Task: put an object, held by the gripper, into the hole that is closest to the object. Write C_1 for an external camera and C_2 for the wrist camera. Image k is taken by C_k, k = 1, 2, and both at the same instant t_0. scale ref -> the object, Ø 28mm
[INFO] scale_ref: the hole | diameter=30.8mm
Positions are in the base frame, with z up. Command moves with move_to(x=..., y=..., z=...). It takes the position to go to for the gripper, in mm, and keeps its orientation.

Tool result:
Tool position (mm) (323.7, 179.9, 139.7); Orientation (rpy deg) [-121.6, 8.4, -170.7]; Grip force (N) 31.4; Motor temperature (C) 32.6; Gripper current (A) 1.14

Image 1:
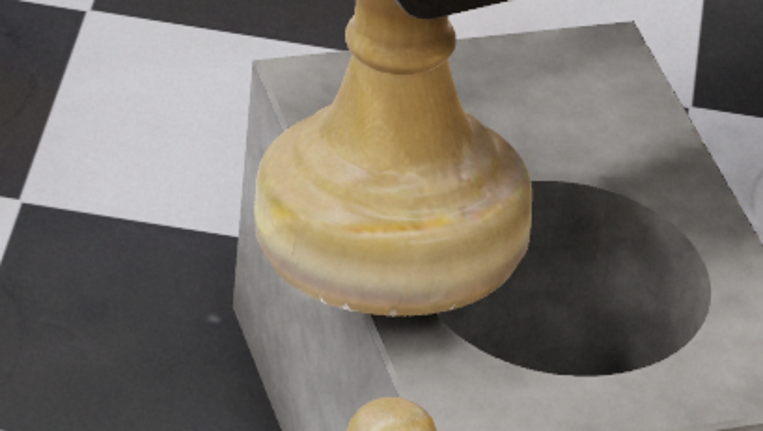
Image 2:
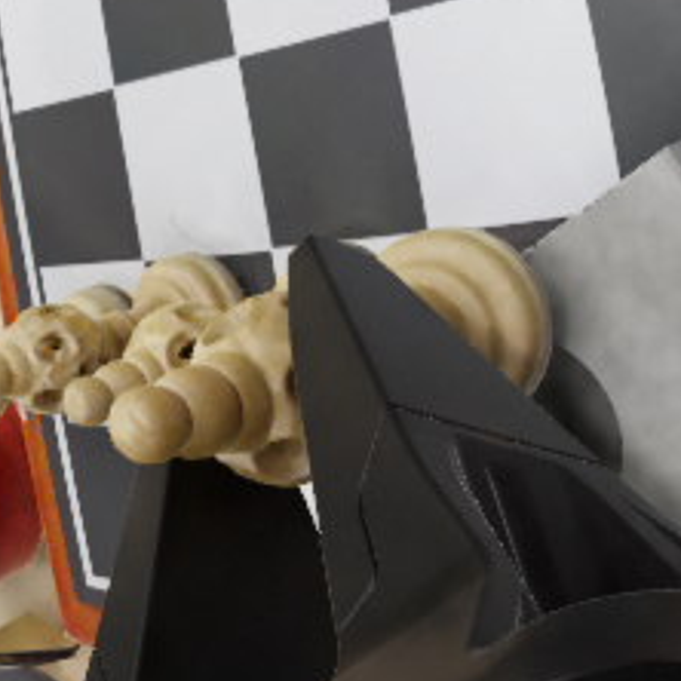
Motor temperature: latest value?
32.6 C

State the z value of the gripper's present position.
139.7
